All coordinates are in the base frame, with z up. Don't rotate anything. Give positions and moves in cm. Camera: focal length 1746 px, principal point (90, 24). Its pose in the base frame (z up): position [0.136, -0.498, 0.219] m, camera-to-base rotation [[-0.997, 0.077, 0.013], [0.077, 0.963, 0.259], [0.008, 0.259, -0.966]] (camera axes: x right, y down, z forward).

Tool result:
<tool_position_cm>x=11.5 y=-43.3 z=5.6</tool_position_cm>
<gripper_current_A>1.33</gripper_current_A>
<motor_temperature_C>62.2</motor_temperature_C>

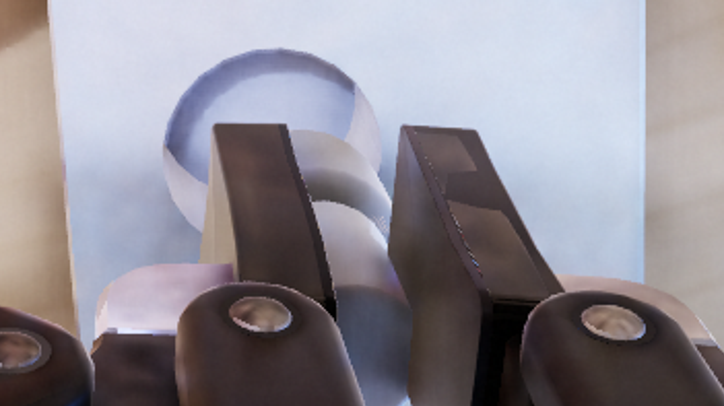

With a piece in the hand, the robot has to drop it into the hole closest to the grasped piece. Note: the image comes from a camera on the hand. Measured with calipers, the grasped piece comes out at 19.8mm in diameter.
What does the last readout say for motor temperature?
62.2 C
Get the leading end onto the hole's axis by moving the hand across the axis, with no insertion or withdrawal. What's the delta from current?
x=0.2 y=-0.6 z=0.0
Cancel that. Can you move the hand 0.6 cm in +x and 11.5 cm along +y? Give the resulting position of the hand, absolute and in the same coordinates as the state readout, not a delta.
x=12.1 y=-31.8 z=5.6
